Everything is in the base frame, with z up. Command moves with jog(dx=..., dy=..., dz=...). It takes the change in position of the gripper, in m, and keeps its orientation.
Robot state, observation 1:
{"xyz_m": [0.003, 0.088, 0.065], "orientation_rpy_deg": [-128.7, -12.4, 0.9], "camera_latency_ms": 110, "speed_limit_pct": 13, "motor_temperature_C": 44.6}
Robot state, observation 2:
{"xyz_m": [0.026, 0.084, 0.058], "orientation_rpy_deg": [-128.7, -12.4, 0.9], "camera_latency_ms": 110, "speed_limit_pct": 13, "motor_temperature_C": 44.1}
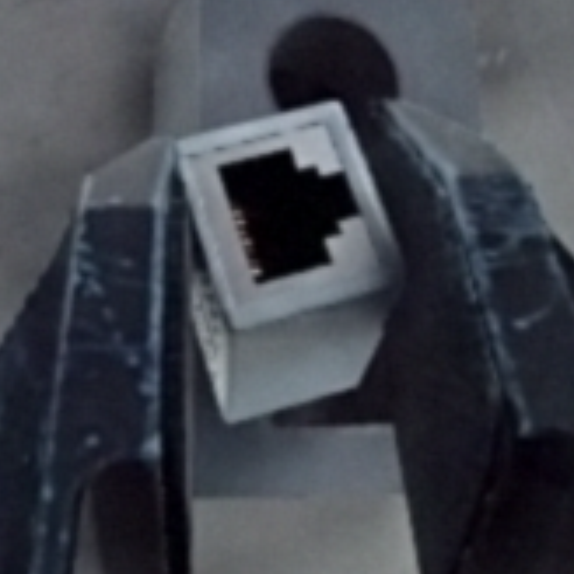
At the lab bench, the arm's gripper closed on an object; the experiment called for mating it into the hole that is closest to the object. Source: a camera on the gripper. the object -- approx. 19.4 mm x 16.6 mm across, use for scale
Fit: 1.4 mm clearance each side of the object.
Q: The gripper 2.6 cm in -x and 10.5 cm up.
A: jog(dx=-0.026, dy=0.000, dz=0.105)
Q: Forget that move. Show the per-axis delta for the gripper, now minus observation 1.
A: [0.023, -0.004, -0.007]
